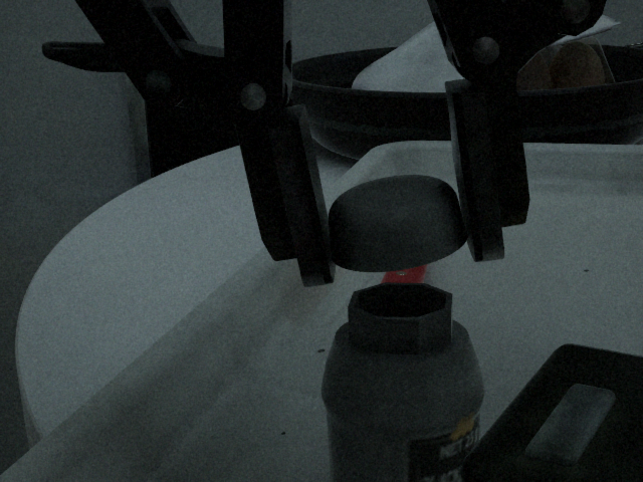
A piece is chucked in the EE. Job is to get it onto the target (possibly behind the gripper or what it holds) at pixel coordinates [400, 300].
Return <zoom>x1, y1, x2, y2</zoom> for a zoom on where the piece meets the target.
<zoom>260, 170, 480, 390</zoom>
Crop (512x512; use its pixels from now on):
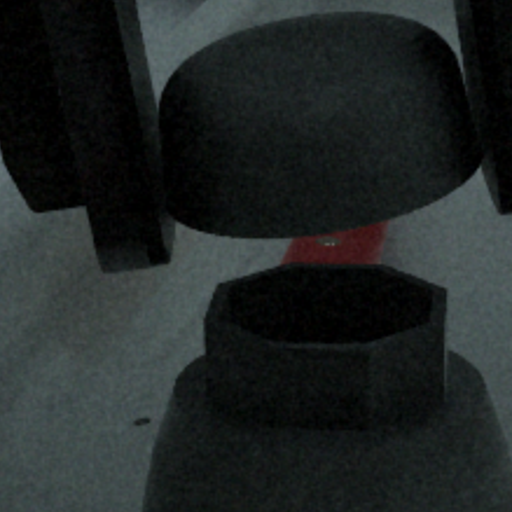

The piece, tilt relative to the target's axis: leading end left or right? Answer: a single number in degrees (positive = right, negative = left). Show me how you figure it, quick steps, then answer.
Leading end at (321, 172)
10 mm back along its center line: (305, 74)
If it were straight, that would be at (320, 71)
The difference has a component of 14.8 px left
At about 10.58 px/mm, that's 14.8 / 10.58 = 1.4 mm
Its rear end leans asin(1.4 / 10) = 8° that way, so its leading end points right
So: 8

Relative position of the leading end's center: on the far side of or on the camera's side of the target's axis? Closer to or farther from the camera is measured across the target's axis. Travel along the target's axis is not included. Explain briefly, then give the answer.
Leading end at (321, 172), target at (327, 304)
Gap along the axis ≈ 14.3 mm
Pushed straight on, it lands at (324, 310)
Its miss has a component of 6.1 px towards the camera
Scale that way ≈ 3.7 px/mm
Offset = 6.1 / 3.7 = 1.6 mm
So: Camera's side

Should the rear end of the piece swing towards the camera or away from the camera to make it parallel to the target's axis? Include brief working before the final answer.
Leading end at (321, 172)
10 mm back along its center line: (305, 74)
If it were straight, that would be at (320, 71)
The difference has a component of 1.6 px towards the camera
At about 2.77 px/mm, that's 1.6 / 2.77 = 0.6 mm
Its rear end leans asin(0.6 / 10) = 3° that way, so its leading end points away from the camera
So: Away
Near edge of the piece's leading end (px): (324, 234)
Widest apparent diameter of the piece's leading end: 324 px
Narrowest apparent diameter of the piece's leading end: 115 px
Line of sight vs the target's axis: 69°
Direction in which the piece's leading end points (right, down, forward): [0.18, 0.92, 0.34]
